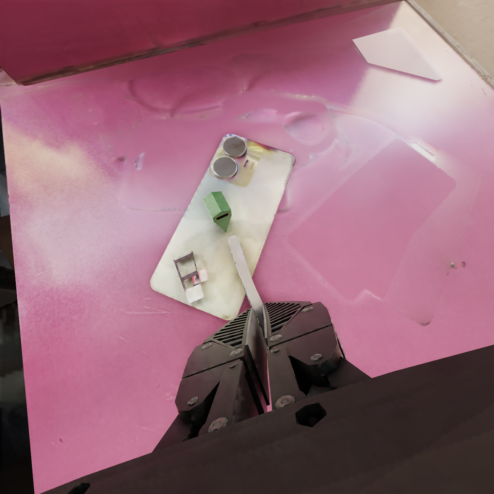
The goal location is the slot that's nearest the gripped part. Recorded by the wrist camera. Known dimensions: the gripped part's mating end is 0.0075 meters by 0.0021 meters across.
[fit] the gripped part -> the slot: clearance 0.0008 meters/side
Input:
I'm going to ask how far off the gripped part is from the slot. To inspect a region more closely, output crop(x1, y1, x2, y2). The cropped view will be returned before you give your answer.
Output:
crop(190, 190, 290, 290)
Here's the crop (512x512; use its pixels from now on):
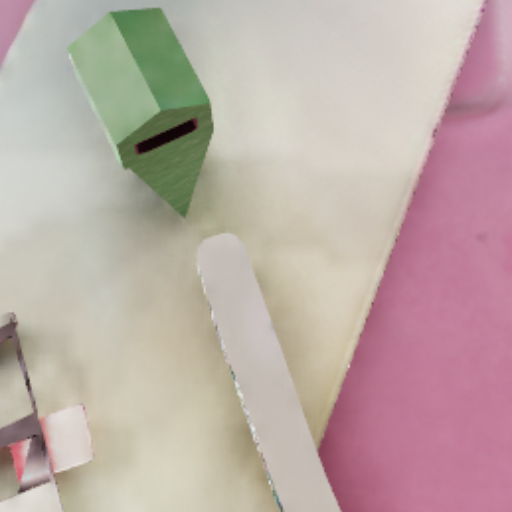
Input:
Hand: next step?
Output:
Swing the gripped part's back end 7° right and 5° to the near side, pivoting on its leading end. Roll it 5° counterclockwise, as seen from its back end. Shift the gripped part 2.4 mm to the near side. Then slide it straight in.
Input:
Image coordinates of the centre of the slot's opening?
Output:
x=166, y=137
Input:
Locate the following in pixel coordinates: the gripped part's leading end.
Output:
x=214, y=237
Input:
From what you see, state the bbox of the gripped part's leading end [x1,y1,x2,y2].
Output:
[193, 229, 235, 245]
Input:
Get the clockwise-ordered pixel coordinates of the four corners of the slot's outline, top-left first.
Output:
x=136, y=144, x=194, y=118, x=196, y=129, x=139, y=155
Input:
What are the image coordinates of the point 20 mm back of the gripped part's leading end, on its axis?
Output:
x=262, y=370
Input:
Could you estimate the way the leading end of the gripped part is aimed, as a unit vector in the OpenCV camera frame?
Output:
[-0.34, -0.92, 0.18]
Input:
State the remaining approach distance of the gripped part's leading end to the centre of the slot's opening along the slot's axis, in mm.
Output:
16.0 mm
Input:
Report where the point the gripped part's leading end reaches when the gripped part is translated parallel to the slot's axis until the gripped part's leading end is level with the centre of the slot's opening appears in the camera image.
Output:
x=166, y=145
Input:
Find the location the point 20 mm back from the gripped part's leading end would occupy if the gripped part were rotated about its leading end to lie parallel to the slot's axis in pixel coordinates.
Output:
x=277, y=361
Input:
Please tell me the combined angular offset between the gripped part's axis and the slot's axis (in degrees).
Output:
9°
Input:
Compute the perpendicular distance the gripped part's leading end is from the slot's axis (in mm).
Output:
2.4 mm
